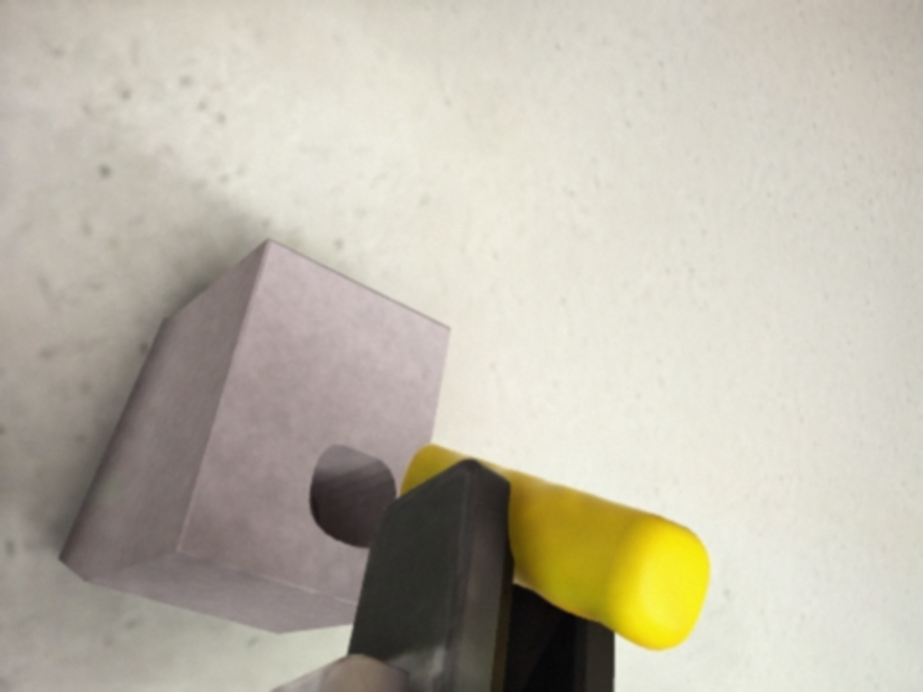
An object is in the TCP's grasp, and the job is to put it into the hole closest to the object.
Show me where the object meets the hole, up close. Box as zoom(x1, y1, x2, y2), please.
zoom(170, 132, 730, 692)
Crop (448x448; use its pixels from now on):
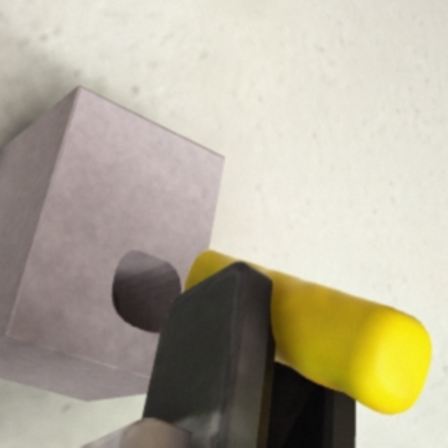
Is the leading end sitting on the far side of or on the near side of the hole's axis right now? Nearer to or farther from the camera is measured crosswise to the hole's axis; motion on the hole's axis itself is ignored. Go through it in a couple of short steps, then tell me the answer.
Leading end at (208, 284), hole at (148, 290)
Gap along the axis ≈ 22.4 mm
Pushed straight in, it lands at (146, 303)
Its miss has a component of 5.2 px to the near side
Scale that way ≈ 4.14 px/mm
Offset = 5.2 / 4.14 = 1.3 mm
So: Near side
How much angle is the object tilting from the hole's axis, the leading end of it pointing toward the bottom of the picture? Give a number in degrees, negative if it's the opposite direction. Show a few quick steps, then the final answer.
Leading end at (208, 284)
50 mm back along its center line: (388, 360)
If it were straight, that would be at (421, 219)
The difference has a component of 121.5 px toward the bottom of the picture
At about 7.79 px/mm, that's 121.5 / 7.79 = 15.6 mm
Its rear end leans asin(15.6 / 50) = 18° that way, so its leading end points toward the top of the picture
So: -18
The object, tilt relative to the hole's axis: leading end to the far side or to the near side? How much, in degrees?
Far side, 13°
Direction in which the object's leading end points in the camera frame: [-0.49, -0.06, 0.87]
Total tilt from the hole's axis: 22°
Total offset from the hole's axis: 2.7 mm
